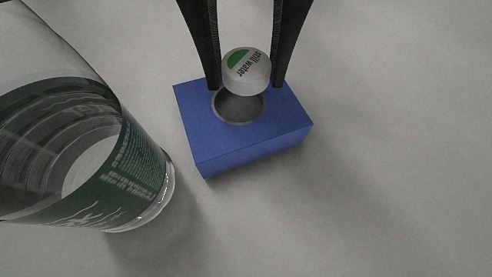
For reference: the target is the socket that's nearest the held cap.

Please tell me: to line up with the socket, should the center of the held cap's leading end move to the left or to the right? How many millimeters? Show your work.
Leading end at (245, 77), socket at (238, 101)
Gap along the axis ≈ 20.9 mm
Pushed straight in, it lands at (245, 98)
Its miss has a component of 6.1 px to the right
Scale that way ≈ 1.33 px/mm
Offset = 6.1 / 1.33 = 4.6 mm
=> 4.6 mm left
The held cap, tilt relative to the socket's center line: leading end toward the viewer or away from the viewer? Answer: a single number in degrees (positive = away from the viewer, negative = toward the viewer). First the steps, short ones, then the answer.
If it were straight, the held cap would be seen about 46° from end-on
It's seen about 46° from end-on
Its upper end leans 46 - 46 = 0°
=> 0
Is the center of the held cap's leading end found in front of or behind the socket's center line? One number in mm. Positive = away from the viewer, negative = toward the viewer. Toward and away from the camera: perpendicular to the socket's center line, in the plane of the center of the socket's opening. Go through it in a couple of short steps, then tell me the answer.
Leading end at (245, 77), socket at (238, 101)
Gap along the axis ≈ 20.9 mm
Pushed straight in, it lands at (245, 98)
Its miss has a component of 3.5 px away from the viewer
Scale that way ≈ 1.05 px/mm
Offset = 3.5 / 1.05 = 3.3 mm
=> 3.3
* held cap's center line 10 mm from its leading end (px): (246, 65)
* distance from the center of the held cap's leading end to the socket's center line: 5.7 mm
